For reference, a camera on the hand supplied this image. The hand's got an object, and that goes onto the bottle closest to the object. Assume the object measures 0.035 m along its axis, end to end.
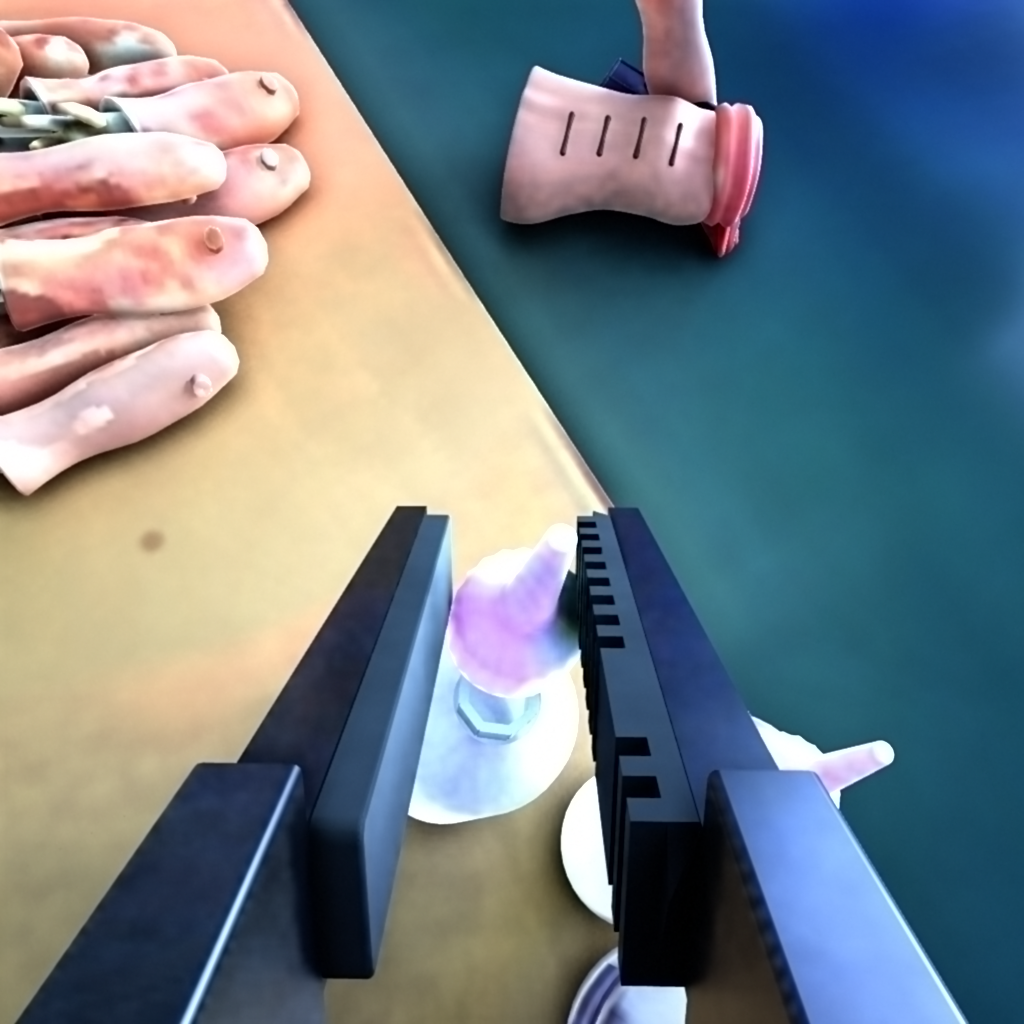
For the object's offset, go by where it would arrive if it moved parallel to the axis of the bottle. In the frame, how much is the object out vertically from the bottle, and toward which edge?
3 mm, toward the top edge
